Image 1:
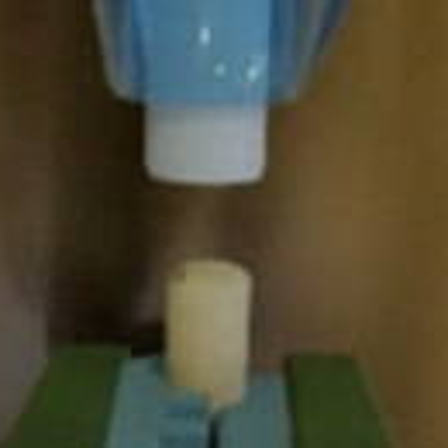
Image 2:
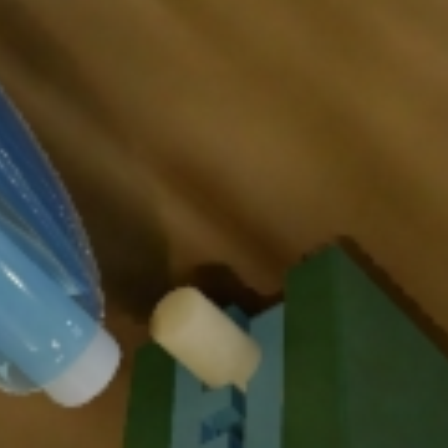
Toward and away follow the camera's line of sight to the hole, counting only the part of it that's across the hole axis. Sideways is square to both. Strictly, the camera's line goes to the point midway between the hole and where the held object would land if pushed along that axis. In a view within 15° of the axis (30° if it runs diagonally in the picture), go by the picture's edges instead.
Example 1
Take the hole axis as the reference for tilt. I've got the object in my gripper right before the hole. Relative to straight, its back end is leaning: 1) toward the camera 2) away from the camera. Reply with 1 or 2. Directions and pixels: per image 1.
2
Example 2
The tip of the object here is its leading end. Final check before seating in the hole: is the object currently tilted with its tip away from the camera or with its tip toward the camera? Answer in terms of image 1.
It is tilted with its tip 6° toward the camera.
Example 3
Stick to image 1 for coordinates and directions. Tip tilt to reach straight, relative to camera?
6° away from the camera.
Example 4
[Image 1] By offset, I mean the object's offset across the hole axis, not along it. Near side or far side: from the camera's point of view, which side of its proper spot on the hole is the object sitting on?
Far side
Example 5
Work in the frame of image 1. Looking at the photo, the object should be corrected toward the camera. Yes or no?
Yes
